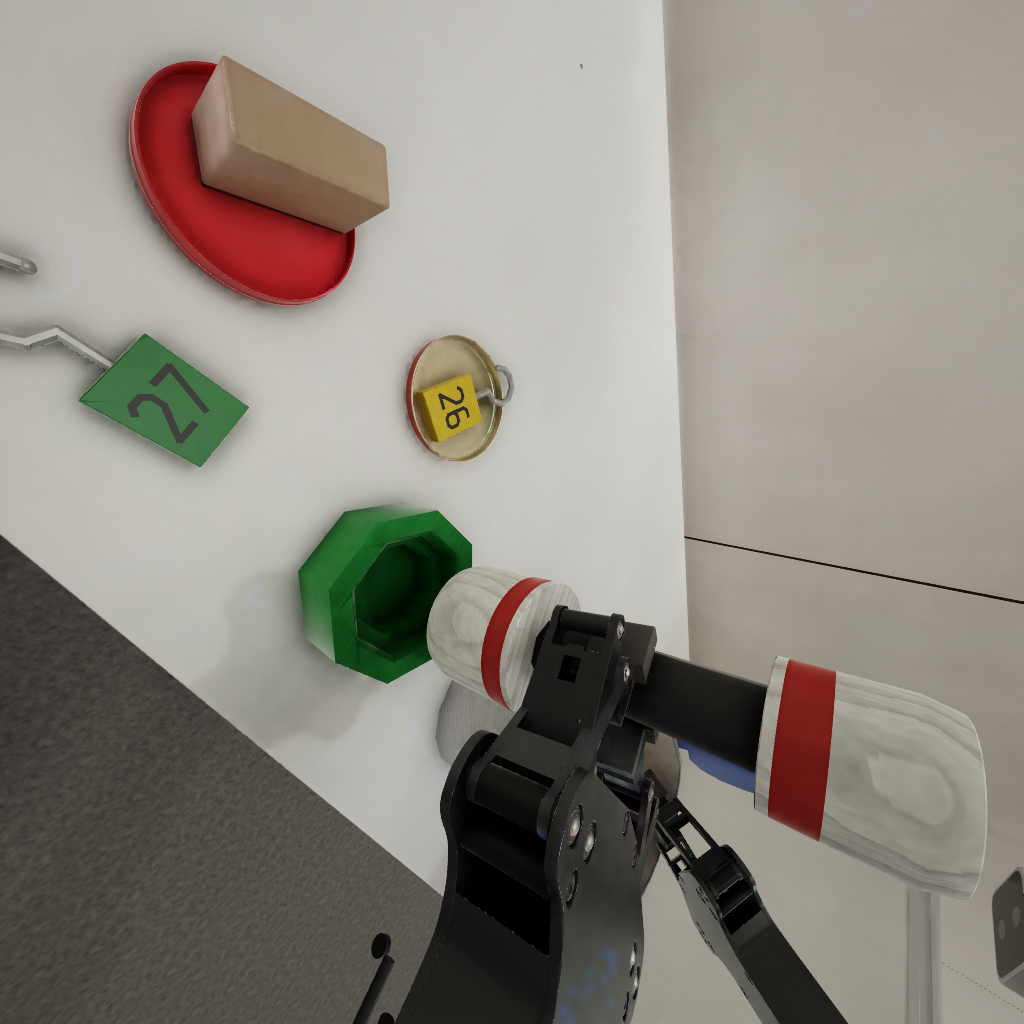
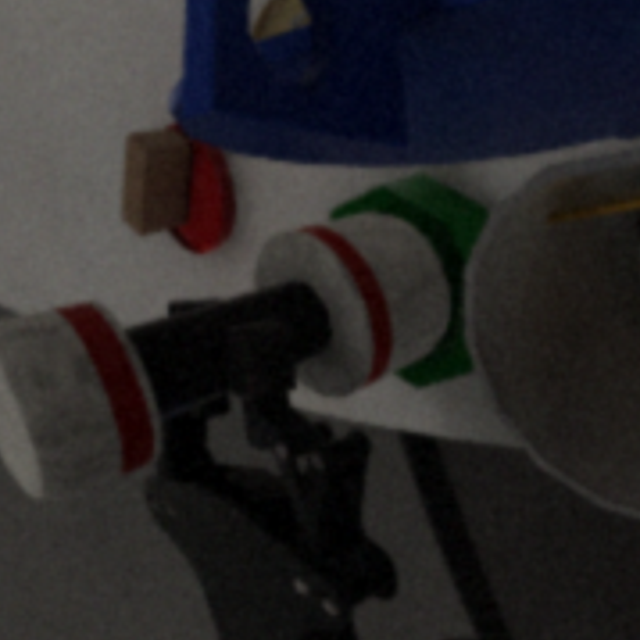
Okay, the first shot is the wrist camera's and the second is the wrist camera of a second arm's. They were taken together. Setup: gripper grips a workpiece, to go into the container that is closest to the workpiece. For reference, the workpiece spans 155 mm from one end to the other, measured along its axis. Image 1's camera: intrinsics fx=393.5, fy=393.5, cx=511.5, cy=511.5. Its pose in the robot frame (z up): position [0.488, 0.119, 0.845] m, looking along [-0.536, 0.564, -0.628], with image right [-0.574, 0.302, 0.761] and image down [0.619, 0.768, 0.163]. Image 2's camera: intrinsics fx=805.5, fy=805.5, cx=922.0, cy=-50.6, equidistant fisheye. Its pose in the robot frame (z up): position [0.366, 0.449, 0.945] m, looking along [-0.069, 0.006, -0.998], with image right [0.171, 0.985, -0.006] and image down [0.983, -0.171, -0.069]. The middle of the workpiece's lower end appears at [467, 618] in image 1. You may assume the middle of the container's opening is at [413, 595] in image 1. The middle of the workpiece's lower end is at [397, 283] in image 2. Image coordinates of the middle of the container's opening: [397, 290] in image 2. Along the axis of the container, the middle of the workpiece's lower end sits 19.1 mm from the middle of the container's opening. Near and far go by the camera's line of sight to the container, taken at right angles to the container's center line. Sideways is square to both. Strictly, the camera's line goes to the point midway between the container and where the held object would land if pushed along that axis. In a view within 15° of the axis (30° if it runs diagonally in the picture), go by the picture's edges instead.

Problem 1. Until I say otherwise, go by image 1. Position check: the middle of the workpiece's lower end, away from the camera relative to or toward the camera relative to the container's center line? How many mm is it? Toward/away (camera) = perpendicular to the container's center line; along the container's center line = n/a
19.6 mm away
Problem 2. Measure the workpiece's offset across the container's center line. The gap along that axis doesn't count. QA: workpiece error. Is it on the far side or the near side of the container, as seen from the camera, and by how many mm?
Far side, 19.6 mm
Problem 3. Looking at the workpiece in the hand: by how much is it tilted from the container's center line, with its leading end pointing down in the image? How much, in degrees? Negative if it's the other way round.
4
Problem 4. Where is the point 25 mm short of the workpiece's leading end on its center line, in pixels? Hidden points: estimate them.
[508, 633]
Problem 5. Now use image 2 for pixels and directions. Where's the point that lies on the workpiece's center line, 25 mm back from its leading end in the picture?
[350, 300]
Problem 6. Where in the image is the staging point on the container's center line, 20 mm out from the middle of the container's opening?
[366, 306]
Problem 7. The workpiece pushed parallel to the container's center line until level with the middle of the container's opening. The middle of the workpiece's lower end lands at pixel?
[426, 268]
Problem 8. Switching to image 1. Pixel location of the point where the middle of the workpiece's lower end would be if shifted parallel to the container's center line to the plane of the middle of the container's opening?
[441, 606]
